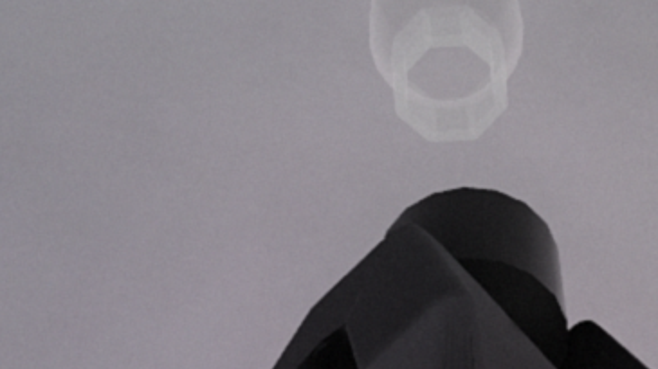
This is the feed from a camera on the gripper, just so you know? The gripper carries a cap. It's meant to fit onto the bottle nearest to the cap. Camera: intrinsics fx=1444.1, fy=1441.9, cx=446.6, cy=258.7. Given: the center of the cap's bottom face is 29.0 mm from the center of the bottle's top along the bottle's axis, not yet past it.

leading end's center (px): (468, 265)
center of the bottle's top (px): (450, 89)
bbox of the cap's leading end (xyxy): [378, 187, 558, 337]
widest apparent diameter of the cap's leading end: 181 px
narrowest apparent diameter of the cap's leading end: 149 px
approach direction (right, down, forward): [-0.02, -0.46, 0.89]
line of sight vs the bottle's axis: 21 degrees
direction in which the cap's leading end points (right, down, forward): [-0.01, -0.54, 0.84]
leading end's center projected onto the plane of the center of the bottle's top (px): (459, 153)
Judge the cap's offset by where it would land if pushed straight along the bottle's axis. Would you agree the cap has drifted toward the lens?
No
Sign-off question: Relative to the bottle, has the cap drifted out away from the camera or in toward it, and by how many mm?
Out away from the camera, 8.1 mm
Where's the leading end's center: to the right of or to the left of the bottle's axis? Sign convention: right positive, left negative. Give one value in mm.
+0.5
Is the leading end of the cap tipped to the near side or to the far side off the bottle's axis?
near side
